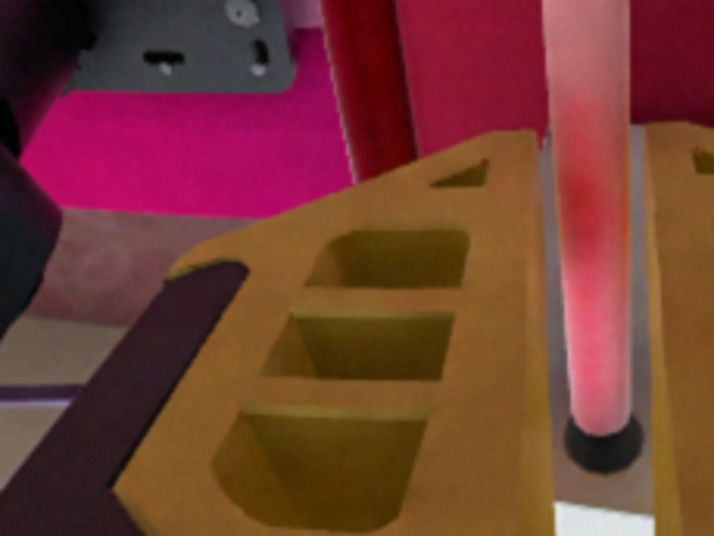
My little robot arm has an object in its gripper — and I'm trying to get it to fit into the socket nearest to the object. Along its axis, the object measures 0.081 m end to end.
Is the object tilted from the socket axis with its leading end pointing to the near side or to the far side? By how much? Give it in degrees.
1° to the far side
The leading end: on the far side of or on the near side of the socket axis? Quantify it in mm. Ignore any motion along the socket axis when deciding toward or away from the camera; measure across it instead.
2.4 mm to the far side
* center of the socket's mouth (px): (603, 438)
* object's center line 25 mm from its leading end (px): (596, 283)
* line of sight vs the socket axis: 32°
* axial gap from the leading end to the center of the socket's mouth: 2.4 mm
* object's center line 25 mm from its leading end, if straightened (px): (597, 279)
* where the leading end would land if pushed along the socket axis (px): (601, 422)
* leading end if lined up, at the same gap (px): (603, 428)
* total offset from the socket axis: 2.4 mm
